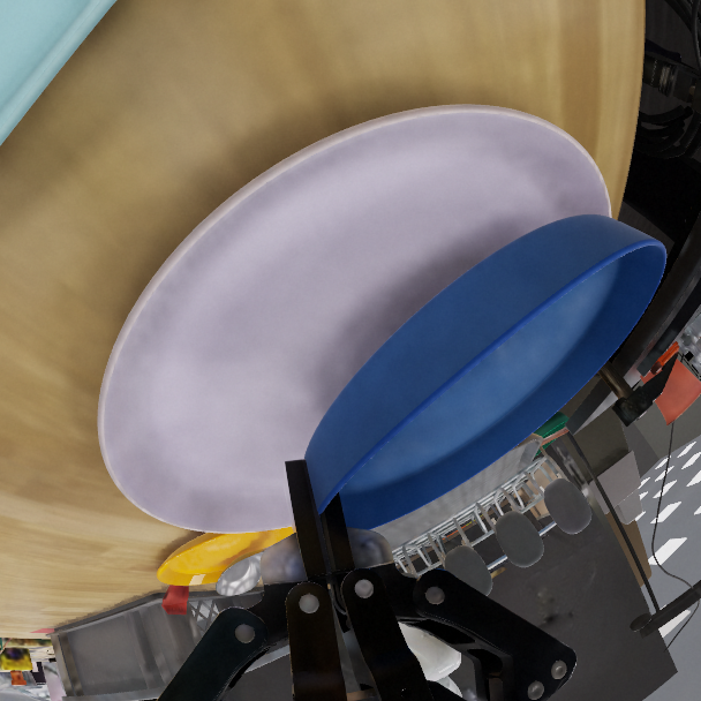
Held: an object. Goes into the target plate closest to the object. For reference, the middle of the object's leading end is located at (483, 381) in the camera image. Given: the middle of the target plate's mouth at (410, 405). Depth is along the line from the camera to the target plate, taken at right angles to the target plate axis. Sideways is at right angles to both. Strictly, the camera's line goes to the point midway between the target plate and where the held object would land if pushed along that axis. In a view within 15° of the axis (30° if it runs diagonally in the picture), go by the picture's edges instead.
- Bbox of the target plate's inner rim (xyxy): [107, 116, 608, 529]
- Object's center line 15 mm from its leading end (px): (503, 407)
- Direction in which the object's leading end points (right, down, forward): [-0.44, -0.73, 0.52]
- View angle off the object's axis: 74 degrees
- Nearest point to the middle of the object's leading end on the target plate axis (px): (420, 420)
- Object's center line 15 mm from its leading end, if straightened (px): (502, 407)
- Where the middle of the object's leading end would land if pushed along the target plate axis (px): (471, 367)
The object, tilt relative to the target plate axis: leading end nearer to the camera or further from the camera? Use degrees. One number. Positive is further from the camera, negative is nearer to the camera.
-3
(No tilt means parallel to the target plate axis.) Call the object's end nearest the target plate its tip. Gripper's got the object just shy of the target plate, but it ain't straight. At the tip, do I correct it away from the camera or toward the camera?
Away
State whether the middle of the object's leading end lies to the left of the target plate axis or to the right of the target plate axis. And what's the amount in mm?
32.0 mm right
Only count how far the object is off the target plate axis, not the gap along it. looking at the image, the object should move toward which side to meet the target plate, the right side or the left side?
the left side
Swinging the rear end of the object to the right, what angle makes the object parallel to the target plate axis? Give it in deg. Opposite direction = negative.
-1
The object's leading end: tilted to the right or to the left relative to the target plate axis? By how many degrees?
1 degree left
